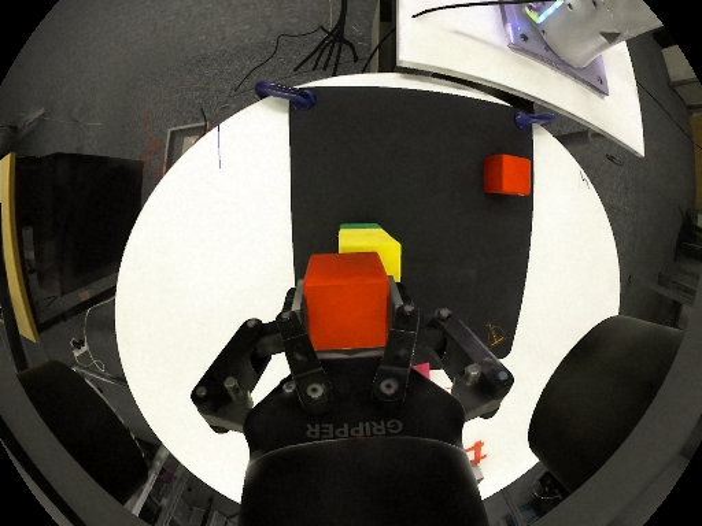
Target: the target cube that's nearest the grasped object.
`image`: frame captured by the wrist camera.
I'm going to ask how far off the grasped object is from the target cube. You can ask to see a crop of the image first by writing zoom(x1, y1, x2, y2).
zoom(250, 190, 420, 360)
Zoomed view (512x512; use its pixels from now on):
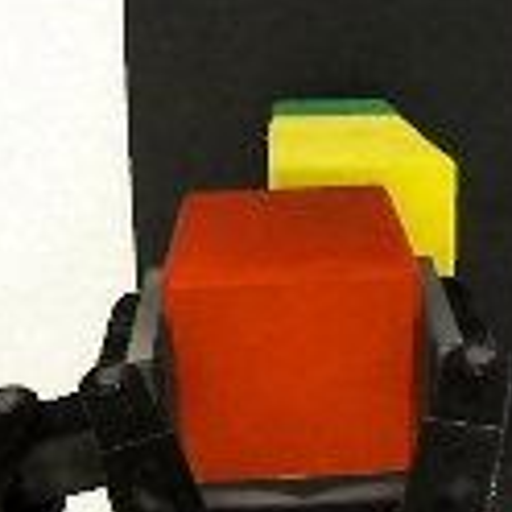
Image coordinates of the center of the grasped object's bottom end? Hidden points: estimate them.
(289, 278)
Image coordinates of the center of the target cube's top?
(365, 253)
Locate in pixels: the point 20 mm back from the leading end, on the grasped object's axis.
(291, 315)
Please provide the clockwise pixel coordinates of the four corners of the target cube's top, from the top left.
(271, 166), (455, 161), (451, 333), (277, 340)
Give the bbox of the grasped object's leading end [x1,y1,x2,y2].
[184, 182, 385, 364]
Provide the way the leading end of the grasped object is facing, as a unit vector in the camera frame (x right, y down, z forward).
[-0.04, -0.36, 0.93]
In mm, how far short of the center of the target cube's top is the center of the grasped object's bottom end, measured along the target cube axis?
Unclear from this far: probably 0 to 20 mm. A closer look would settle it.
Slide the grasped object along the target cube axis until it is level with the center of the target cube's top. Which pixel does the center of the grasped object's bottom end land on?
(288, 265)
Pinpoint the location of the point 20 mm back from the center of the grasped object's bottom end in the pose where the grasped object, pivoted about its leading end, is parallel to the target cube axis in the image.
(290, 304)
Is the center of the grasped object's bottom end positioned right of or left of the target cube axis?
left
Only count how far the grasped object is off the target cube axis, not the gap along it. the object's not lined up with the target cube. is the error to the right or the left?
to the left
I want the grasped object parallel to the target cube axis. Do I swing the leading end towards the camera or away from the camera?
away
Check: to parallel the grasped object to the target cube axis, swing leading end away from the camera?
yes
